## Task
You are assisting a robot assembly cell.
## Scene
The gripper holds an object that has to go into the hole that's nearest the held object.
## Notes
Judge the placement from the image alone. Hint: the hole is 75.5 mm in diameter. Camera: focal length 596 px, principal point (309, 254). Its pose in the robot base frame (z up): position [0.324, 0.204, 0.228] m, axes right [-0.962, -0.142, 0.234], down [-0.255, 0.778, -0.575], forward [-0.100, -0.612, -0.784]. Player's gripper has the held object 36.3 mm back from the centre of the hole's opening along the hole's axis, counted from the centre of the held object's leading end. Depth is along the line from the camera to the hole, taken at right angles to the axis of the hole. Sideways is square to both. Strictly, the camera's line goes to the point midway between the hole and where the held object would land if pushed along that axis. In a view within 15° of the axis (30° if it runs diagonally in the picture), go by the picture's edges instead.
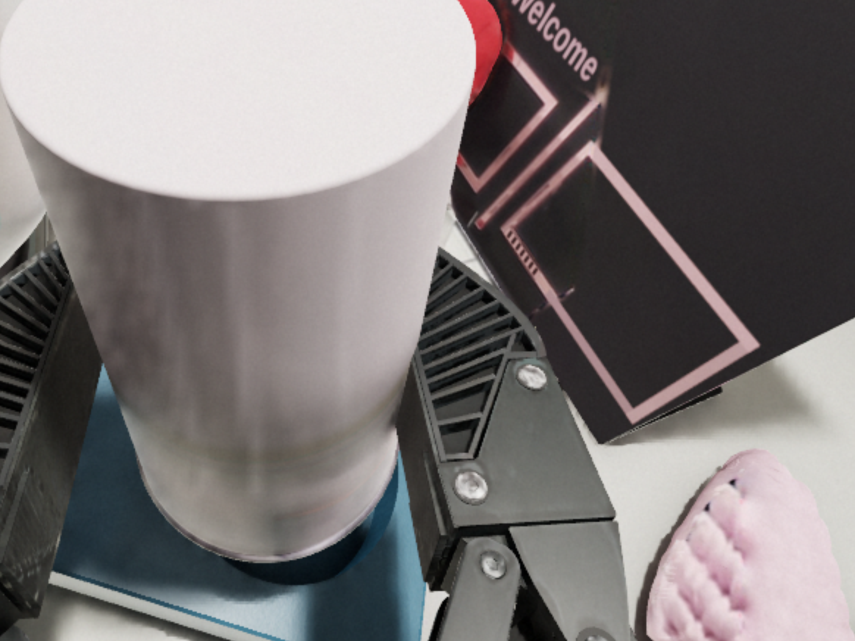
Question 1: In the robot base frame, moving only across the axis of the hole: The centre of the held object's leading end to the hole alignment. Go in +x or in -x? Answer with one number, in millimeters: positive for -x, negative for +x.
13.8

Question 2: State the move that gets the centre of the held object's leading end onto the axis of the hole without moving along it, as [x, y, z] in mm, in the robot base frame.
[-13.8, -3.5, 0.0]

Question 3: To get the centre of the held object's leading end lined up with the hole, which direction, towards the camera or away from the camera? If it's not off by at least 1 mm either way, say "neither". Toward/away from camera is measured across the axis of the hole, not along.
away

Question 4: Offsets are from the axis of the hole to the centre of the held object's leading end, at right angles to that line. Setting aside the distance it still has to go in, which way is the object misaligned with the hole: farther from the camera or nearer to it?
Nearer

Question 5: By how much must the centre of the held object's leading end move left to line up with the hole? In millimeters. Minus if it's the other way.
-11.8

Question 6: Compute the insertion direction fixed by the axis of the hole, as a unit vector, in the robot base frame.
[0.00, 0.00, -1.00]

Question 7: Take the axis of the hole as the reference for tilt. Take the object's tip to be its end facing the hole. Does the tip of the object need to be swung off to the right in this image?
No.
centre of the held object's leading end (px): (268, 416)
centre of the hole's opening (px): (291, 455)
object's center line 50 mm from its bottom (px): (261, 325)
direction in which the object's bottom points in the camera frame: [-0.02, 0.60, 0.80]
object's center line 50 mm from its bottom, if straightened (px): (311, 330)
